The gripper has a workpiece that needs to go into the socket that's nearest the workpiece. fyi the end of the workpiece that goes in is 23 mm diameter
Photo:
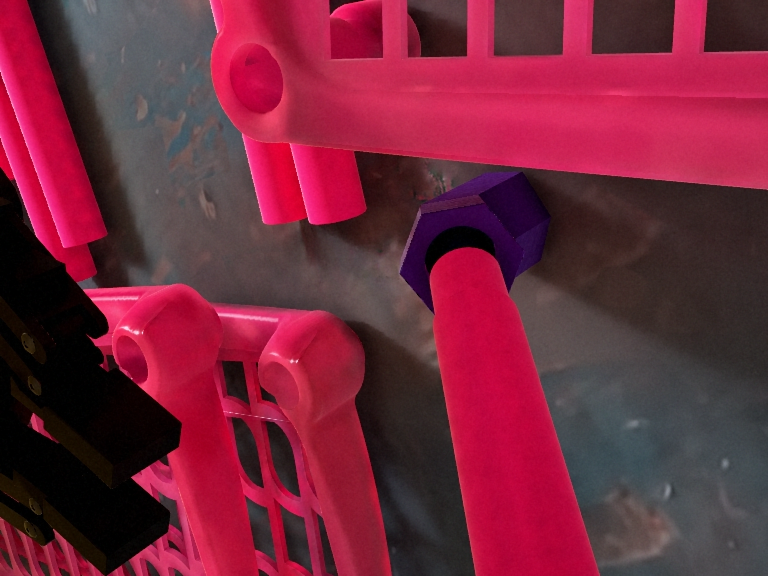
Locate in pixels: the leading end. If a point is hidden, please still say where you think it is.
[464, 276]
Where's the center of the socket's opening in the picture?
[462, 263]
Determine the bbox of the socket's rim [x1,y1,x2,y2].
[424, 226, 499, 299]
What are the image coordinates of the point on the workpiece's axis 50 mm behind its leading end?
[489, 379]
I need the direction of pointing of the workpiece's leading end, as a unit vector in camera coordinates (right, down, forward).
[-0.06, -0.58, 0.82]
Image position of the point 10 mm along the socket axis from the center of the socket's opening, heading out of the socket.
[463, 268]
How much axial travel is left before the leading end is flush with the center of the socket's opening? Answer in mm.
Hard to tell when looking along the axis: probably 0 to 21 mm. A side view would settle it.
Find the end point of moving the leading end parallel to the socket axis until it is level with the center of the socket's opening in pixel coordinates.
[463, 272]
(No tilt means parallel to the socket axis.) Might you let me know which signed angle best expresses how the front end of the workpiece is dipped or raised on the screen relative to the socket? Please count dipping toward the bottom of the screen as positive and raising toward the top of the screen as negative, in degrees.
-25°
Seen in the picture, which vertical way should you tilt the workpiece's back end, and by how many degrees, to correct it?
Up, 25°
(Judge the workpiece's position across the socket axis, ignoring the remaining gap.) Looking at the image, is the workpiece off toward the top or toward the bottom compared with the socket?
It's off toward the bottom of the image.
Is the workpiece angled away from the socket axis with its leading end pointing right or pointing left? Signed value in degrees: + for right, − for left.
-5
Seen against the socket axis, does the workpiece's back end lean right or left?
Right
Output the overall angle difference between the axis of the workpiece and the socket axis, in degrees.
25 degrees
